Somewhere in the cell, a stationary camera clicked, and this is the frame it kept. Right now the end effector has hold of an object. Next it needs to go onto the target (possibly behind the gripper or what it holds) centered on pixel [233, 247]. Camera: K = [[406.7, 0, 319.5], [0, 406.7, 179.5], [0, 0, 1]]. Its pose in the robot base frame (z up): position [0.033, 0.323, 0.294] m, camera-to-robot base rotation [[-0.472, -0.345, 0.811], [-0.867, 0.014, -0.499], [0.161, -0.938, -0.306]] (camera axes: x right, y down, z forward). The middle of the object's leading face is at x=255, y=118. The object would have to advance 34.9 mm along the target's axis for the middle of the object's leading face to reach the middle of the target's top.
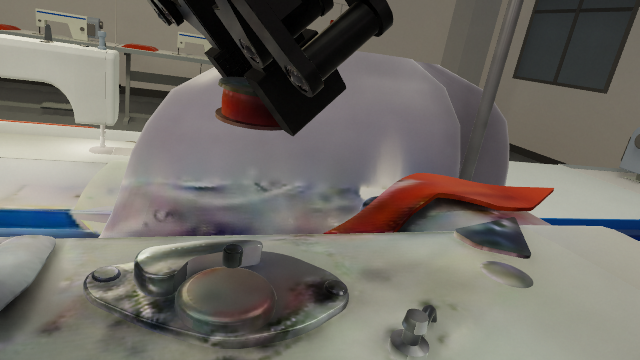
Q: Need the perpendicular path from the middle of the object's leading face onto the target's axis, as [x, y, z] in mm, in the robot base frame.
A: [-7.2, 5.0, 0.0]

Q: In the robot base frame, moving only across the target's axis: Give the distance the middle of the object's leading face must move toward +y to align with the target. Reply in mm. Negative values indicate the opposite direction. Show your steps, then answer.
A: Move to the right ≈ -2.1 mm, along [-0.35, -0.94, 0.00]
Move away from the viewer ≈ -8.4 mm, along [0.94, -0.35, 0.00]
y: -2.1 × -0.94 + -8.4 × -0.35 = 4.9 mm
=> 4.9

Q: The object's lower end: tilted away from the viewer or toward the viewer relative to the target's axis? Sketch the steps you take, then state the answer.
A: If it were straight, the object would be seen about 79° from end-on
It's seen about 75° from end-on
Its tail end leans 79 - 75 = 4° toward the viewer, so its lower end points away from the viewer
=> away

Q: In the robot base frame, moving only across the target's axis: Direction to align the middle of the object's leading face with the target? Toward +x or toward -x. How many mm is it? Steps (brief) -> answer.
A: Move to the right ≈ -2.1 mm, along [-0.35, -0.94, 0.00]
Move away from the viewer ≈ -8.4 mm, along [0.94, -0.35, 0.00]
x: -2.1 × -0.35 + -8.4 × 0.94 = -7.2 mm
=> -x, 7.2 mm

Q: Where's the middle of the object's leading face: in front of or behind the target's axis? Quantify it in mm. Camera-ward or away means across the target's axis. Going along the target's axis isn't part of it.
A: behind, 8.4 mm

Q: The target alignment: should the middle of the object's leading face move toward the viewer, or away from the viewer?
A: toward

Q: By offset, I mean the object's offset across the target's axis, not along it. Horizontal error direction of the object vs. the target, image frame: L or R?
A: R

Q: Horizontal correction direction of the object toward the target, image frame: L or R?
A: L

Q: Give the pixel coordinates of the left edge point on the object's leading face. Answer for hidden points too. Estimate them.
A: x=215, y=114

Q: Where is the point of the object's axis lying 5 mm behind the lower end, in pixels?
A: x=257, y=100

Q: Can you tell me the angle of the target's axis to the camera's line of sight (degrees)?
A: 61 degrees

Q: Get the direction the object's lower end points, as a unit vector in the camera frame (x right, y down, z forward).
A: [-0.15, 0.91, 0.38]

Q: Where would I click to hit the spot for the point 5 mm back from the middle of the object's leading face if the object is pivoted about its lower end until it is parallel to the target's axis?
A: x=257, y=100

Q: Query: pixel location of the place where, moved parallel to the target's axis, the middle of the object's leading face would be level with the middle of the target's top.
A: x=242, y=234
